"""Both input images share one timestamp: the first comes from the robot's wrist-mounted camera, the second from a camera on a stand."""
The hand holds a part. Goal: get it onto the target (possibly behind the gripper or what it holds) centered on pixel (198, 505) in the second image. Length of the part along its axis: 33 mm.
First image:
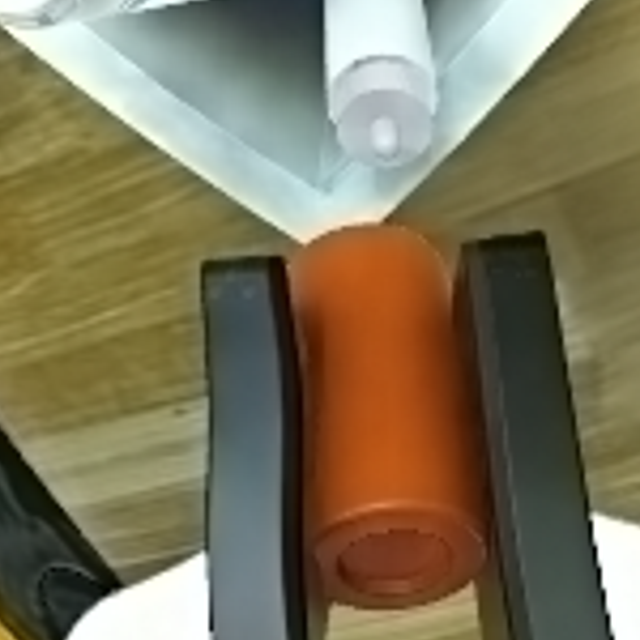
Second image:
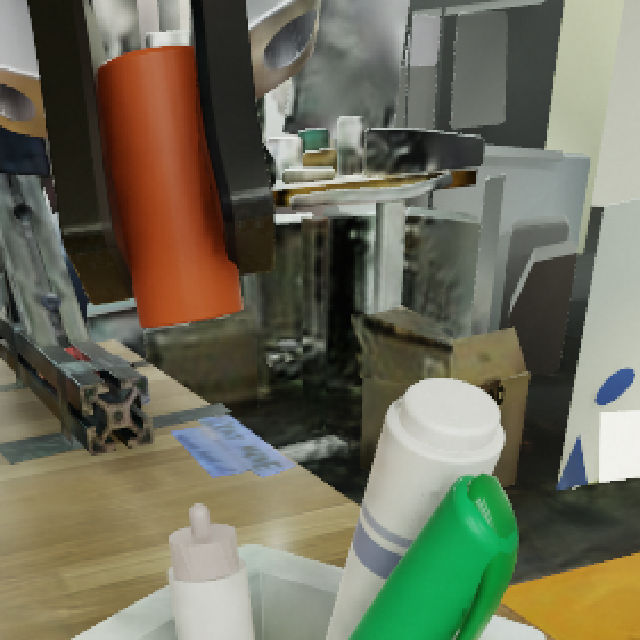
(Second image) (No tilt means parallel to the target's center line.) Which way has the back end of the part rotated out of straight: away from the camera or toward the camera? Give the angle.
Away from the camera, 7°
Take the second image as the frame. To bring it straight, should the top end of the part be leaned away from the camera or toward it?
Lean it 7 degrees toward the camera.
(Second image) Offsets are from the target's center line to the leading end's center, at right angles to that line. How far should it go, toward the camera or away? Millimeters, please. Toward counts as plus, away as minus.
-2.1 mm
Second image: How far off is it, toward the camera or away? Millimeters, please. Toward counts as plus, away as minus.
+2.1 mm
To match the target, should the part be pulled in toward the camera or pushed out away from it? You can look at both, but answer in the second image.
Pushed out
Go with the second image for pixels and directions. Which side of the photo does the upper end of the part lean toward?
The left.
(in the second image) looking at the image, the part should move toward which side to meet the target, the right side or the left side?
the left side
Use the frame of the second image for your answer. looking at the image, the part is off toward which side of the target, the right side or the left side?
the right side
